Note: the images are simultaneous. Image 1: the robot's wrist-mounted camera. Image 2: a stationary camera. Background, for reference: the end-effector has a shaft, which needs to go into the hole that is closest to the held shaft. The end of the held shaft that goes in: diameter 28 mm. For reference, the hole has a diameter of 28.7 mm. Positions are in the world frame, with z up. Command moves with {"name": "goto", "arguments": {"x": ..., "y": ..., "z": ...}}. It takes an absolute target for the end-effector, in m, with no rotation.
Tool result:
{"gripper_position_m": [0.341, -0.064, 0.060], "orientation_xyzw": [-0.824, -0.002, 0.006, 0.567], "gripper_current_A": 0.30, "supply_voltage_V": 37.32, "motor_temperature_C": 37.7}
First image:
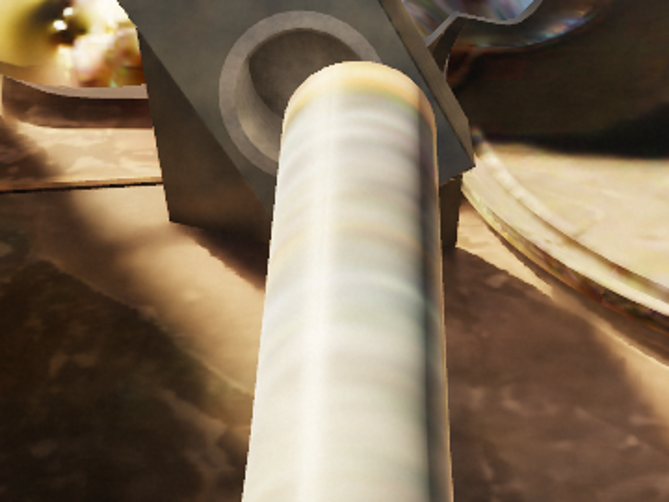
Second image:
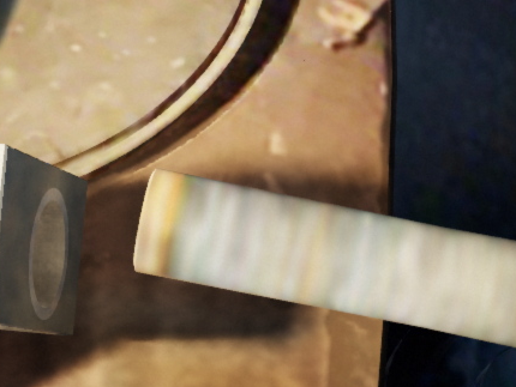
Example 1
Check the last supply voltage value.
37.32 V
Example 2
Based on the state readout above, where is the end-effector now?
[0.341, -0.064, 0.060]
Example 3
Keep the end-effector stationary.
{"name": "goto", "arguments": {"x": 0.341, "y": -0.064, "z": 0.060}}
